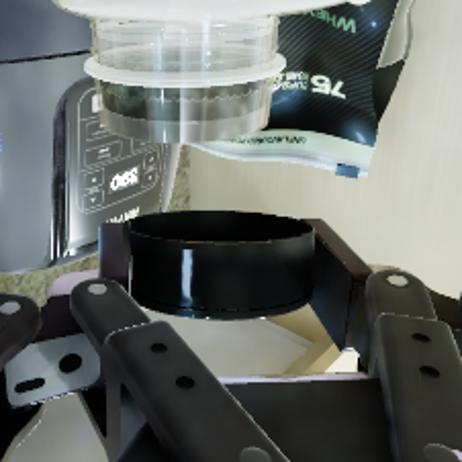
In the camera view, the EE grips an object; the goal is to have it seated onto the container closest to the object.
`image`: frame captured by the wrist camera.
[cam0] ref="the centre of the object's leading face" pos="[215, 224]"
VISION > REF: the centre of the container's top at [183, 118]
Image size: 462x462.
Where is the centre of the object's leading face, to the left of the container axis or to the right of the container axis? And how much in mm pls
Right, 9.5 mm
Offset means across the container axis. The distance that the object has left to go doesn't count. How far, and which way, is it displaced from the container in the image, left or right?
9.5 mm right
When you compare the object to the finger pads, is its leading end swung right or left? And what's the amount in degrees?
Right, 0.3 deg
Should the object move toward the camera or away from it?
away
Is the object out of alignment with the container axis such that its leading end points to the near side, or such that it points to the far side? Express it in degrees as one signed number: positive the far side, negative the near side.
+16.5
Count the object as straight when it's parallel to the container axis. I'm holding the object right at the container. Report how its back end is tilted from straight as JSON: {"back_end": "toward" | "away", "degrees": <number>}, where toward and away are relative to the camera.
{"back_end": "toward", "degrees": 16.5}
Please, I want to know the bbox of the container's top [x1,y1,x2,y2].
[100, 98, 268, 144]
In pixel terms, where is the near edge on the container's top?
[180, 144]
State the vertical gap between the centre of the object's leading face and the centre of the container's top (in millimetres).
28.0 mm
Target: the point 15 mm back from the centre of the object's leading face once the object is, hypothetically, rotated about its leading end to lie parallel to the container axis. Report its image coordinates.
[214, 269]
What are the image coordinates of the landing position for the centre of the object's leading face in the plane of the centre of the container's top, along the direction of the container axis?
[217, 130]
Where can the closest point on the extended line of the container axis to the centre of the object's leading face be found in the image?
[183, 205]
